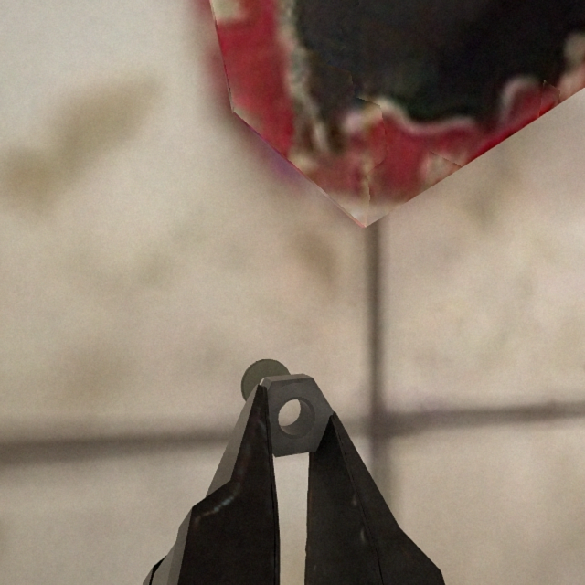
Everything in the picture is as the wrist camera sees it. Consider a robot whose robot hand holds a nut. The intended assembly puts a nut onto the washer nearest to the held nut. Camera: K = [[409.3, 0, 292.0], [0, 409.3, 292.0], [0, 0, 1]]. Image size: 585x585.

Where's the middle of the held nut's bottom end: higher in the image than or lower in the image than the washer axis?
lower

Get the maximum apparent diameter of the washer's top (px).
54

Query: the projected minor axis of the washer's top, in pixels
50

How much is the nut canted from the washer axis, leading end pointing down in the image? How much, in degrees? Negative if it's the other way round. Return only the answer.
-6.0

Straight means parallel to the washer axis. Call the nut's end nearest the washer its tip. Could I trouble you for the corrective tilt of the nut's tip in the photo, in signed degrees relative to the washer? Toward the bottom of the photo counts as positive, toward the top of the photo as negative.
+6.0°

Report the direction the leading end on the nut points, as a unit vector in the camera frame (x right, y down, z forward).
[-0.30, 0.05, 0.95]

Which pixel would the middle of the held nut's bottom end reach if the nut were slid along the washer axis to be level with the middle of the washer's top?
(246, 395)

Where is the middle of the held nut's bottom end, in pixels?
(284, 409)

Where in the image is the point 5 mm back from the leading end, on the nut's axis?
(291, 414)

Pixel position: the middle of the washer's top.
(268, 385)

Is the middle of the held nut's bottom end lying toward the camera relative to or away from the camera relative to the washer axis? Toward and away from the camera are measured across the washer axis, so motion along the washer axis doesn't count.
toward

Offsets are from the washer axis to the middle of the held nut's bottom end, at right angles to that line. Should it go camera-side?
No.

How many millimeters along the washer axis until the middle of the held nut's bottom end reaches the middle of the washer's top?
34 mm
